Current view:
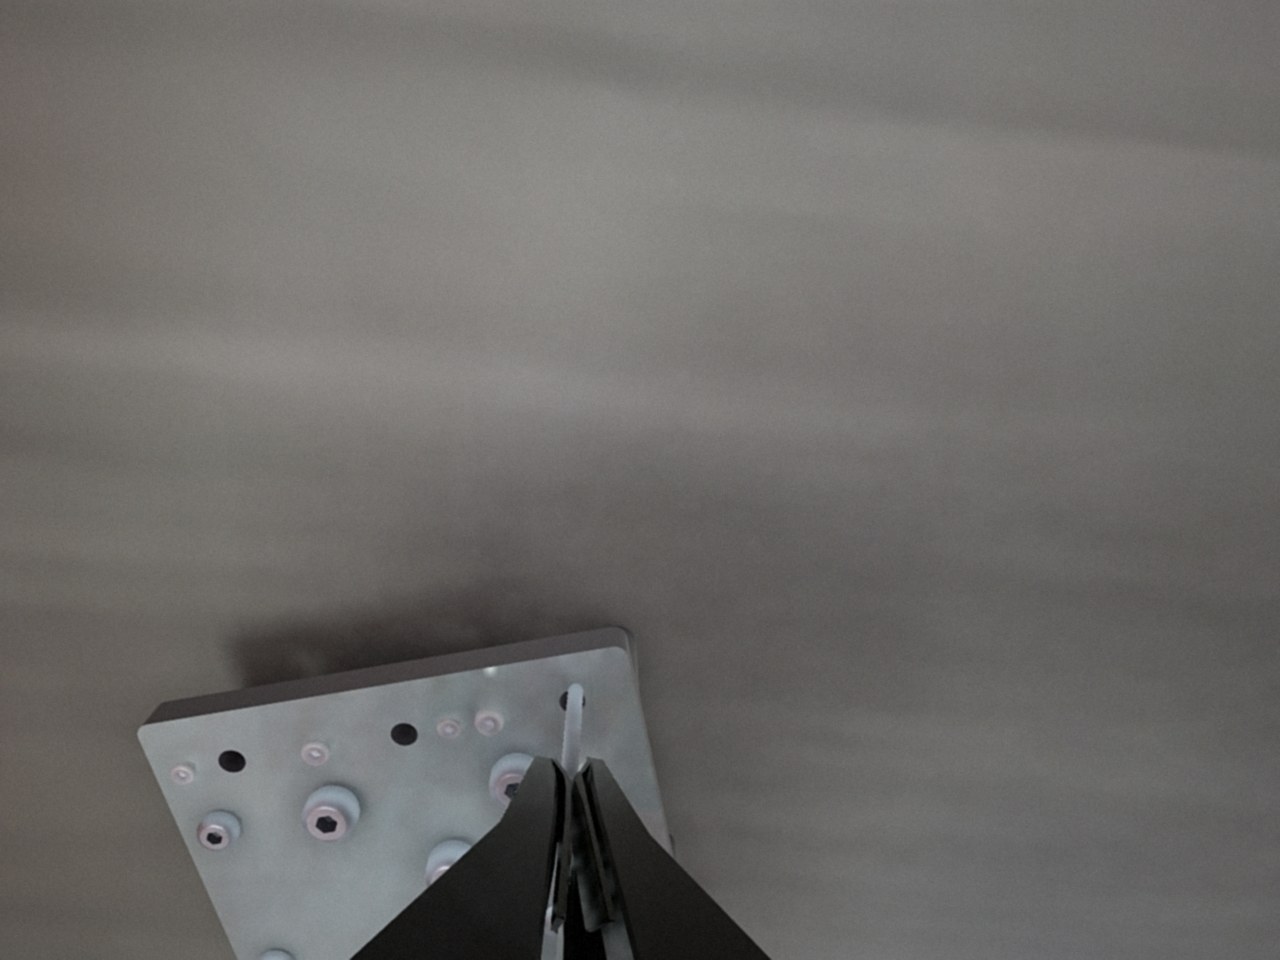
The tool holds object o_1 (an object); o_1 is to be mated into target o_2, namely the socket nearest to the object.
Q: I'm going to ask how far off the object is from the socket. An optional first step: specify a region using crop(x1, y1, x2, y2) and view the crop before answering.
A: crop(460, 630, 640, 810)
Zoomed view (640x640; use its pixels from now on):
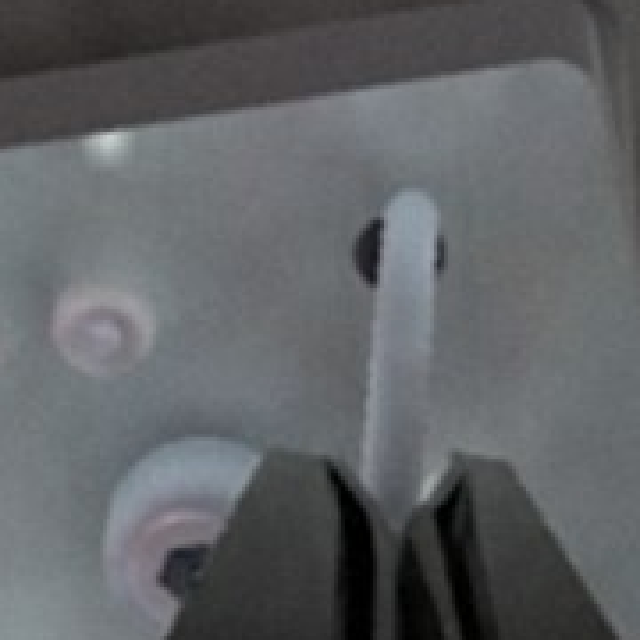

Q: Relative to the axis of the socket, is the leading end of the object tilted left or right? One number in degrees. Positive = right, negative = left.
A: 0.7

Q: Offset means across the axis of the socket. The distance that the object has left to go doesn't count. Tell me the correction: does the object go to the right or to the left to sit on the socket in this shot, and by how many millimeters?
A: To the left, 0.6 millimeters

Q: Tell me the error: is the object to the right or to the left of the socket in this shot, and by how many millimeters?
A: To the right, 0.6 millimeters

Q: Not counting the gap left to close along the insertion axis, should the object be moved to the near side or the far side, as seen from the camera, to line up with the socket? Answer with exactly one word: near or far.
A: far

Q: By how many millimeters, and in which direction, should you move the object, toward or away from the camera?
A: 4.9 mm away from the camera
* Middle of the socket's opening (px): (399, 254)
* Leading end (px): (411, 209)
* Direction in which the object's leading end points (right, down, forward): [-0.03, -0.35, 0.94]
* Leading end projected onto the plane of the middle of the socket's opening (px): (412, 189)
